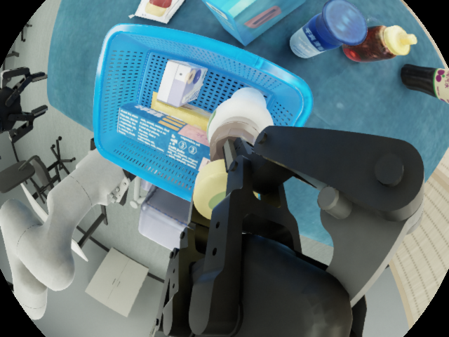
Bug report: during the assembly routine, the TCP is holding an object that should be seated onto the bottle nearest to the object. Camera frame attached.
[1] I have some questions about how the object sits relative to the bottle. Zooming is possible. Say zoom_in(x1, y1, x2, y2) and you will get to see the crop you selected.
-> zoom_in(170, 100, 290, 220)
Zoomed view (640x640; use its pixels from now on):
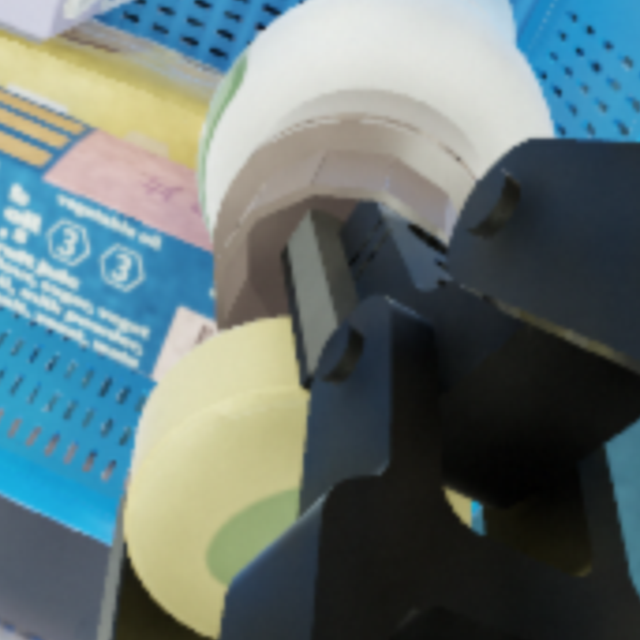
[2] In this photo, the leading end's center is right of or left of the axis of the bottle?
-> left
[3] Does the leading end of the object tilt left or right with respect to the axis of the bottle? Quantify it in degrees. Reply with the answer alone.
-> left, 13°
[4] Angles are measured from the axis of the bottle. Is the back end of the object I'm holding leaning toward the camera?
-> Yes.
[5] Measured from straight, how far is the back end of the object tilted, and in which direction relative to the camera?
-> 4°, toward the camera
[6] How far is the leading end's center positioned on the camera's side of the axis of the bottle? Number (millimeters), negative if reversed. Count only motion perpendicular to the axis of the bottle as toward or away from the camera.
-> -16
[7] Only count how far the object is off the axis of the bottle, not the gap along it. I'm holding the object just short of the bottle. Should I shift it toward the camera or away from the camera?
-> I should shift it toward the camera.
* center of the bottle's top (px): (339, 308)
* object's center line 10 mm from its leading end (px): (296, 498)
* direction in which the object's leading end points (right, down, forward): [-0.06, -0.50, 0.86]
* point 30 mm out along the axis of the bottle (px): (302, 445)
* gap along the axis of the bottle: 11 mm
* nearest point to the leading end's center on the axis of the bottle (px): (328, 349)
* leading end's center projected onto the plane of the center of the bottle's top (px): (305, 405)
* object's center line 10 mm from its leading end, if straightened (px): (277, 499)
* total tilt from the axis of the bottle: 13°
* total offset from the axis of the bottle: 16 mm
